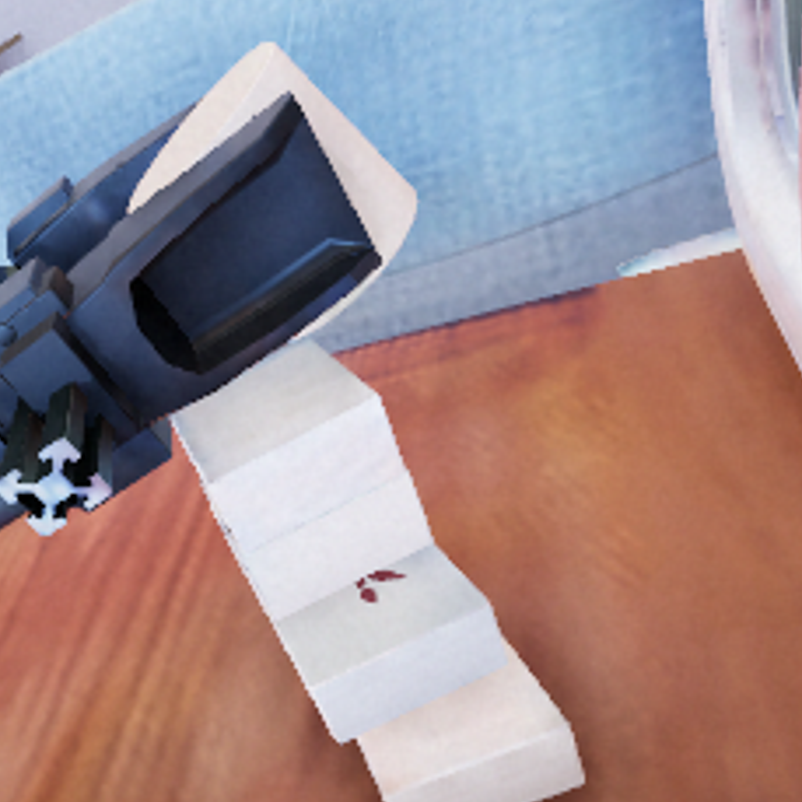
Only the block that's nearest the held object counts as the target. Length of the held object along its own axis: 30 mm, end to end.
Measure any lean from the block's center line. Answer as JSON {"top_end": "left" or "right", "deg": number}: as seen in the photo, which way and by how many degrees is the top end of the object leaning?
{"top_end": "left", "deg": 23}
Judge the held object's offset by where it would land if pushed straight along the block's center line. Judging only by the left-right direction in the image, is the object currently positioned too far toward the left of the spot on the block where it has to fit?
No
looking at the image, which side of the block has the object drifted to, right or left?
right
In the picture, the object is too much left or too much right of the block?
Too much right
